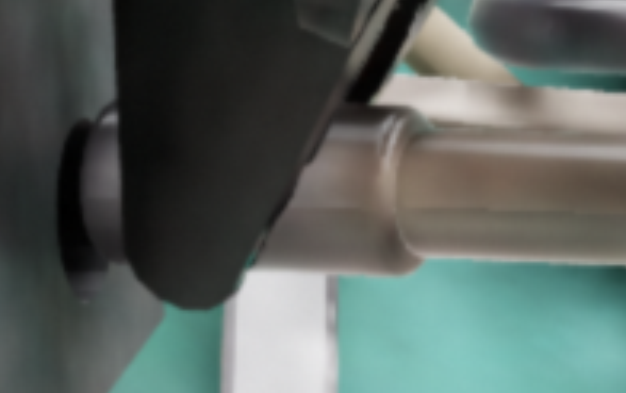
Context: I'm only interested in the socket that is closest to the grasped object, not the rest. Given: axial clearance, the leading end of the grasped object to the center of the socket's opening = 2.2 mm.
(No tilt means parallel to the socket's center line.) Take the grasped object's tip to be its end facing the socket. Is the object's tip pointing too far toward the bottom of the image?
No
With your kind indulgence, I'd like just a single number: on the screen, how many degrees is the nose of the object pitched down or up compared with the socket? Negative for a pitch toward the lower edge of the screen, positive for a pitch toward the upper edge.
+3°
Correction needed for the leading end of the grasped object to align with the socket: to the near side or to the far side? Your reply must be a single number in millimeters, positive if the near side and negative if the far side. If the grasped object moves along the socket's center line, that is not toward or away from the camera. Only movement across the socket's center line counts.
-0.9
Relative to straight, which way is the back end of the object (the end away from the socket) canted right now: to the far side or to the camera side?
Camera side
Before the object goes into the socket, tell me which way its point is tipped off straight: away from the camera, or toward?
Away
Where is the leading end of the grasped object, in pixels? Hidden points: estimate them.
(111, 180)
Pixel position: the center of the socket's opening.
(85, 210)
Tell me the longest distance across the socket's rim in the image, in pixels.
183
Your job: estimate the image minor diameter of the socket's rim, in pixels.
58
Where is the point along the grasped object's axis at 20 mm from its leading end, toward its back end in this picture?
(374, 190)
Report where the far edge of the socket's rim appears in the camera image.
(114, 209)
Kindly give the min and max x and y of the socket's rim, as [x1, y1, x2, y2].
[56, 119, 114, 301]
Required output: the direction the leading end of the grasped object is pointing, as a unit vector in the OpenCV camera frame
[-0.92, -0.04, 0.39]
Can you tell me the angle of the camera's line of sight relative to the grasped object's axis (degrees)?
65
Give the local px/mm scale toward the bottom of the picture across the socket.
14.2
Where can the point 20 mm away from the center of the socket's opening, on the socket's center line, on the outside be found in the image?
(359, 206)
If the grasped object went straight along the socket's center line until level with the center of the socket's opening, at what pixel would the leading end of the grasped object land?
(81, 180)
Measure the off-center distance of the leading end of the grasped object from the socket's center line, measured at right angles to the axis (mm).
2.3
